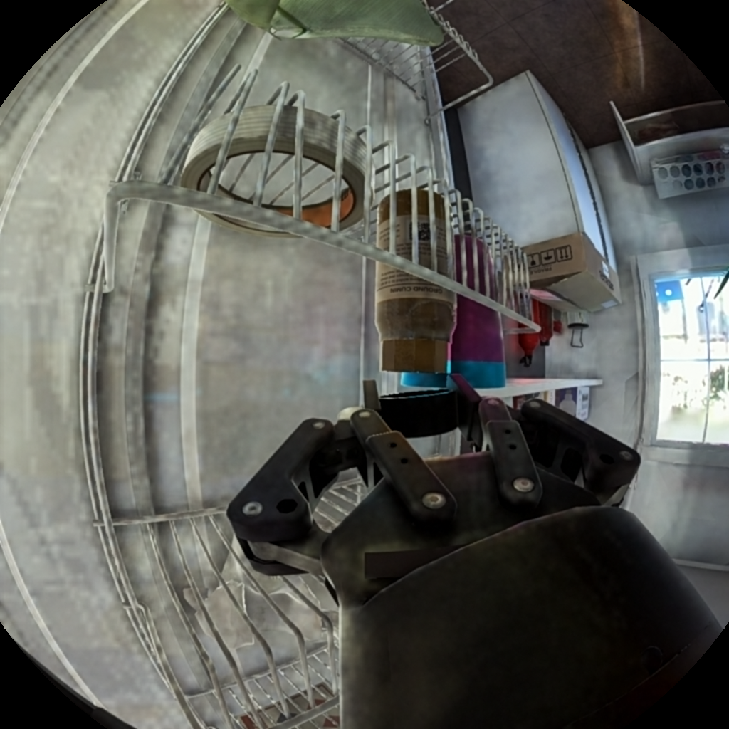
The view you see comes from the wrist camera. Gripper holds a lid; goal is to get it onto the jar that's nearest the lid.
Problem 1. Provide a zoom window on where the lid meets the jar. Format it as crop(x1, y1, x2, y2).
crop(370, 300, 500, 430)
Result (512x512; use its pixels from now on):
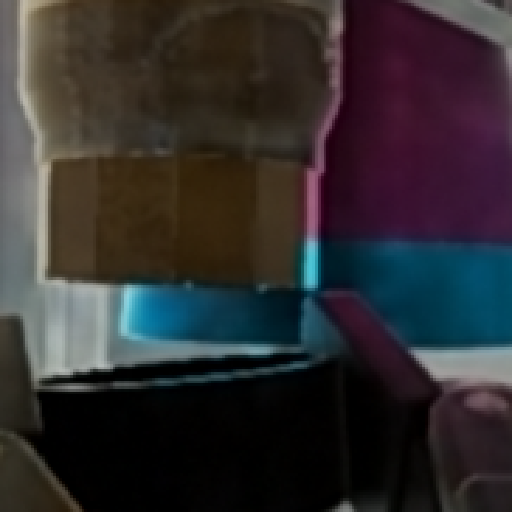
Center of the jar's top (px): (177,286)
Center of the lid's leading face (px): (178,368)
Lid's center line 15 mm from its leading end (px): (187,479)
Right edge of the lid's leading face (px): (340,353)
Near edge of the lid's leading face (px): (178,381)
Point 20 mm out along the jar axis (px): (171,433)
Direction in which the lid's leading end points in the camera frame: [-0.09, -0.99, 0.04]
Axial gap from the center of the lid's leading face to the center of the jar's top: 11 mm
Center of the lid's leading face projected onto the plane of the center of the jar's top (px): (181,286)
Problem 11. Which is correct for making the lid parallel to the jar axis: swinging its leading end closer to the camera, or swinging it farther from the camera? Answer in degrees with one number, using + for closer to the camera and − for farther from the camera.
0.2
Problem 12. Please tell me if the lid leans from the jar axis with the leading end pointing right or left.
Left
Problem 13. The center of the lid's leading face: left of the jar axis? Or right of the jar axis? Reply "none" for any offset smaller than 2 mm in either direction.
none
